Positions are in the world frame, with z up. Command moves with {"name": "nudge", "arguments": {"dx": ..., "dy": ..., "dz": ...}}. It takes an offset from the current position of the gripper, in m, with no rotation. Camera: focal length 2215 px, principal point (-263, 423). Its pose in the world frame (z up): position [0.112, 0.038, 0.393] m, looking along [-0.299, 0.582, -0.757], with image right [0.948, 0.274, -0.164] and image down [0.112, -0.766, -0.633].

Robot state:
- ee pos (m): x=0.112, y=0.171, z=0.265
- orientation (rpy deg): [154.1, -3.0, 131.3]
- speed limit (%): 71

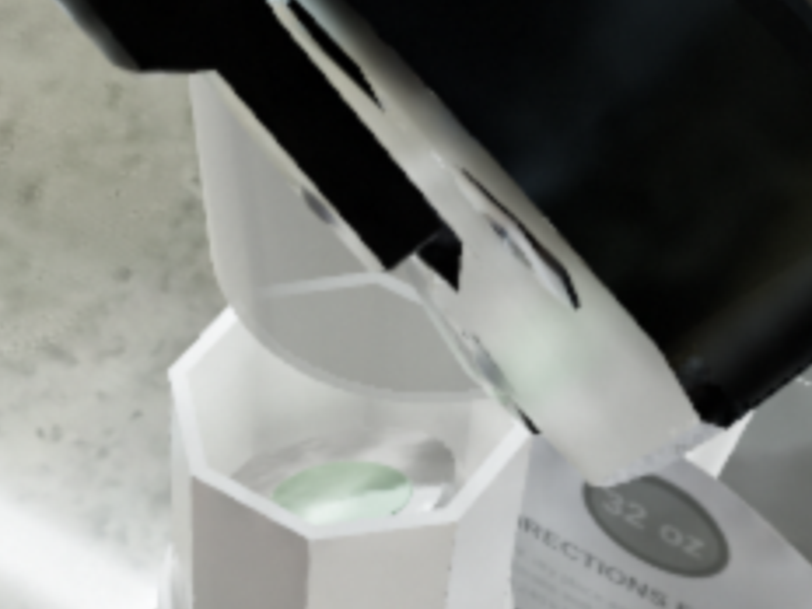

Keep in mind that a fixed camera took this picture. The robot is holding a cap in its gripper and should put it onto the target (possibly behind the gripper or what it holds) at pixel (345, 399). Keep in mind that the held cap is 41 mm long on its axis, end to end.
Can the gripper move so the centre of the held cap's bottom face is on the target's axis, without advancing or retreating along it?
{"name": "nudge", "arguments": {"dx": -0.006, "dy": -0.008, "dz": 0.000}}
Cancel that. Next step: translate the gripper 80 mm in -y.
{"name": "nudge", "arguments": {"dx": 0.000, "dy": -0.080, "dz": 0.000}}
